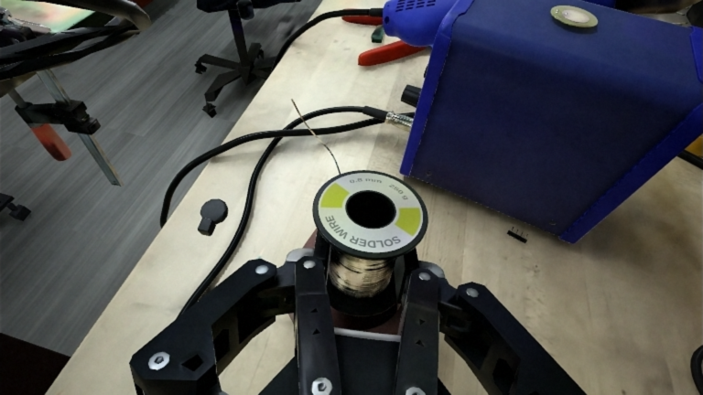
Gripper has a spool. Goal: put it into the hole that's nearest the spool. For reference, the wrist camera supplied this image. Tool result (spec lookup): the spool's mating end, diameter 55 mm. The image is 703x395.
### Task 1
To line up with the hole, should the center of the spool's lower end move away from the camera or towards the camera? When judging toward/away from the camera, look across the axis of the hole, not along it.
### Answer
towards
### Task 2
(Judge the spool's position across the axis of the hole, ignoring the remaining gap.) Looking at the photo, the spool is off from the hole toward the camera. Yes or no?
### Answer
No
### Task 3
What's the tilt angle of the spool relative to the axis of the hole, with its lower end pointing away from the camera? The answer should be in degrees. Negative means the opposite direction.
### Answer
-8
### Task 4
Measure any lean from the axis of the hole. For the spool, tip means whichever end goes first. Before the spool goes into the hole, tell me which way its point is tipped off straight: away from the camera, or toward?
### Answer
Toward
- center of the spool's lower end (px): (359, 271)
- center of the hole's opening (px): (357, 280)
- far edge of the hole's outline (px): (365, 239)
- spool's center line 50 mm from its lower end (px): (369, 214)
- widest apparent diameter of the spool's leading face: 95 px
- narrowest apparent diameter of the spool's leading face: 82 px
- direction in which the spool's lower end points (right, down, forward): [-0.09, 0.69, 0.72]
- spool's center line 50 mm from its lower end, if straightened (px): (367, 225)
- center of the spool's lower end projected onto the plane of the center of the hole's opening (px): (358, 275)
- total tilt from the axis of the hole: 8 degrees
